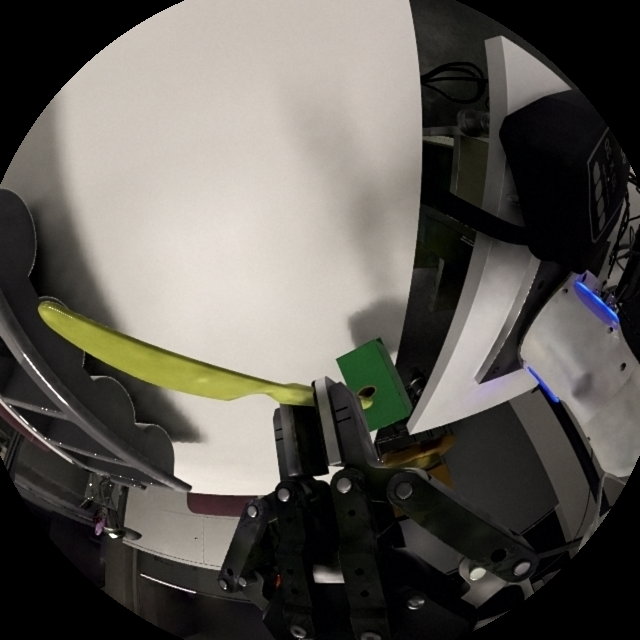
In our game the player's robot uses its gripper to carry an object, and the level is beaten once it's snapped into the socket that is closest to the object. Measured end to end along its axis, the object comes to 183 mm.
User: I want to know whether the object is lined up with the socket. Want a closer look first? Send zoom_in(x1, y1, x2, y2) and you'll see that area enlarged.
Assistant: zoom_in(330, 350, 430, 450)
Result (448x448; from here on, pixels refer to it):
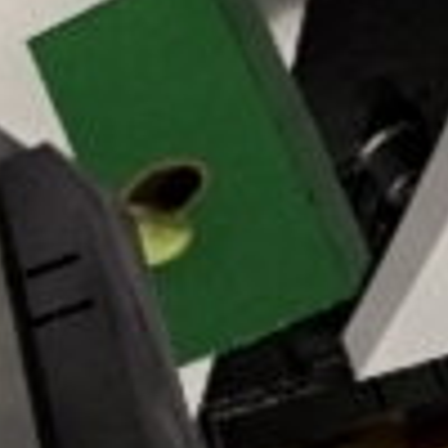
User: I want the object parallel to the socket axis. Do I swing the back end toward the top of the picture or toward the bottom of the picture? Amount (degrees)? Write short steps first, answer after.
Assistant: Leading end at (164, 241)
10 mm back along its center line: (146, 239)
If it were straight, that would be at (149, 248)
The difference has a component of 9.1 px toward the top of the picture
At about 6.13 px/mm, that's 9.1 / 6.13 = 1.5 mm
Its back end leans asin(1.5 / 10) = 9° that way, so its leading end points toward the bottom of the picture
So: down, 9°
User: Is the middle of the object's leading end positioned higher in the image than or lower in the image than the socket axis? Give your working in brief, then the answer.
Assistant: Leading end at (164, 241), socket at (162, 192)
Gap along the axis ≈ 18.7 mm
Pushed straight in, it lands at (189, 229)
Its miss has a component of 37.1 px toward the bottom of the picture
Scale that way ≈ 5.31 px/mm
Offset = 37.1 / 5.31 = 7.0 mm
So: lower
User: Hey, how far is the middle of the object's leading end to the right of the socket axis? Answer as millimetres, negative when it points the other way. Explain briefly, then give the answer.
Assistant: Leading end at (164, 241), socket at (162, 192)
Gap along the axis ≈ 18.7 mm
Pushed straight in, it lands at (189, 229)
Its miss has a component of 26.9 px right
Scale that way ≈ 5.24 px/mm
Offset = 26.9 / 5.24 = 5.1 mm
So: 5.1
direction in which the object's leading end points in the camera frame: [0.47, 0.35, 0.81]
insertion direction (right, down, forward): [0.42, 0.21, 0.88]
